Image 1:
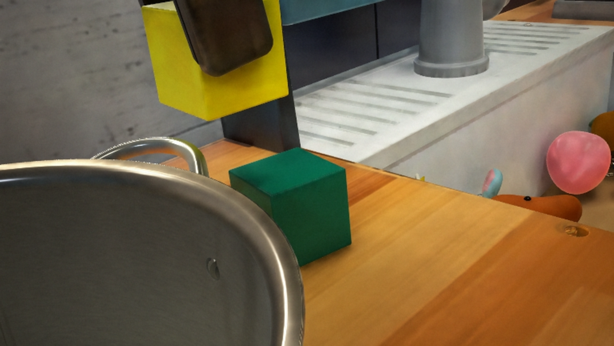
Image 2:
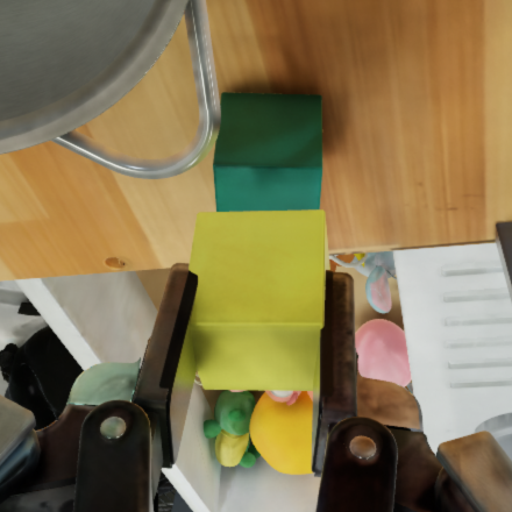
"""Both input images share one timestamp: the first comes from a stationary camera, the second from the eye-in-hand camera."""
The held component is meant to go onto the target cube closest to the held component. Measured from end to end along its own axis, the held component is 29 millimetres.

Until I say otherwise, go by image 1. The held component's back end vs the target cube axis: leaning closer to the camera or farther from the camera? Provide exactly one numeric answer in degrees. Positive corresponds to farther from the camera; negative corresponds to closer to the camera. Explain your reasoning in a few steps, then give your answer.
Leading end at (223,99)
10 mm back along its center line: (218,67)
If it were straight, that would be at (218,67)
The difference has a component of 0.1 px closer to the camera
At about 0.75 px/mm, that's 0.1 / 0.75 = 0.1 mm
Its back end leans asin(0.1 / 10) = 1° that way, so its leading end points farther from the camera
=> -1

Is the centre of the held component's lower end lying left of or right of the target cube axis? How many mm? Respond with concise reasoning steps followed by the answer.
Leading end at (223,99), target cube at (285,169)
Gap along the axis ≈ 28.6 mm
Pushed straight on, it lands at (237,184)
Its miss has a component of 50.0 px left
Scale that way ≈ 3.04 px/mm
Offset = 50.0 / 3.04 = 16.4 mm
=> Left, 16.4 mm

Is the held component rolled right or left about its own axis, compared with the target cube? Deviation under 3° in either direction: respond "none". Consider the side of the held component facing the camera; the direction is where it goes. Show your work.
Across its leading end, its midline runs from (182,112) to (261,87)
Matched to the target cube, that would run from (179,111) to (264,88)
So it's rolled about 6° right
=> Right

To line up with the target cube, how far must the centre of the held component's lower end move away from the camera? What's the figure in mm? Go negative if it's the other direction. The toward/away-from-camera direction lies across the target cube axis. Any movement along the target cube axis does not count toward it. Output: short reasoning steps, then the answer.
Image 1: leading end at (223,99), target cube at (285,169)
Image 2: leading end at (267,247), target cube at (267,201)
Let g be the gap along the axis, d the offset away from image 1's camera, and s the offset to the right in image 1
s ≈ -16.4 mm
In image 1 it looks 23.3 mm out along the axis: 0.92 g + 0.39 d + 0.02 s = 23.3
In image 2 it looks 0.5 mm across the axis (right is positive): 0.91 d - 0.42 s = 0.5
Solving: g = 28.7 mm, d = -7.0 mm
=> 7.0

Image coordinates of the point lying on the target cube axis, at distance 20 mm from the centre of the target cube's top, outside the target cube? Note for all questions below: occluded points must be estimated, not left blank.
(278,112)

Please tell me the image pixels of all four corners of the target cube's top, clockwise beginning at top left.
(226,169), (298,146), (347,168), (270,196)

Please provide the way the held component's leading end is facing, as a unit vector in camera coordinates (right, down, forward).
[0.09, 0.91, 0.41]

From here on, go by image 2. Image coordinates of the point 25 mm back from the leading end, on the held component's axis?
(260,342)

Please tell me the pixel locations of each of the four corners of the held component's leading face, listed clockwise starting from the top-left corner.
(196,210), (325,208), (331,281), (216,282)

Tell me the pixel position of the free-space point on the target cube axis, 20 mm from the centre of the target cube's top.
(264,261)

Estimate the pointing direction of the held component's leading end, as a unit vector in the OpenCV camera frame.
[0.08, -0.73, 0.67]

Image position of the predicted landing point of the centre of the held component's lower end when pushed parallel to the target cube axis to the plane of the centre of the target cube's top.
(271,158)

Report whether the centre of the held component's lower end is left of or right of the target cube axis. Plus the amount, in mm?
Right, 0.5 mm
